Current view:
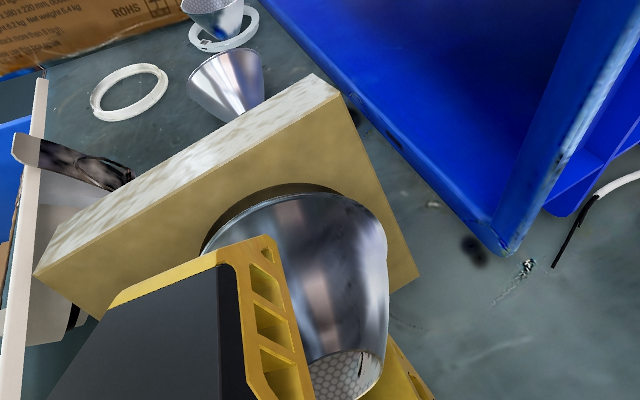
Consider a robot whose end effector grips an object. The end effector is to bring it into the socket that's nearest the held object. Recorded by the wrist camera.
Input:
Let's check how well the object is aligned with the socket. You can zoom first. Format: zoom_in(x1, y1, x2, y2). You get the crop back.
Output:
zoom_in(70, 10, 460, 400)
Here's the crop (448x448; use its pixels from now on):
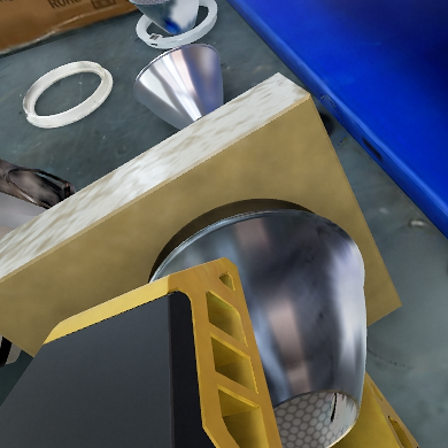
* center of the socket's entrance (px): (250, 287)
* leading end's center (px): (260, 303)
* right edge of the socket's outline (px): (340, 250)
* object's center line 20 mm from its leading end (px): (276, 350)
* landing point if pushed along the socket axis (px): (247, 270)
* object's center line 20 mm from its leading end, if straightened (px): (277, 347)
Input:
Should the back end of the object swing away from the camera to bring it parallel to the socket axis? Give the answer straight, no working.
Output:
no
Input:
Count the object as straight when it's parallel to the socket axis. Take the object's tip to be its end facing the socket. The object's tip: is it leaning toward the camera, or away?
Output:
toward
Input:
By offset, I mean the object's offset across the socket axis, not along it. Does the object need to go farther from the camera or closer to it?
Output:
Farther from the camera, by 8 mm.
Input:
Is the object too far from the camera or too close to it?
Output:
Too close to the camera, by 8 mm.
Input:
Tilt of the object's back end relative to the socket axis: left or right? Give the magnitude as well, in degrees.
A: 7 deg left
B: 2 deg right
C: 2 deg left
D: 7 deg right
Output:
C
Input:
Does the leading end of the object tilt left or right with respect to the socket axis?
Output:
right
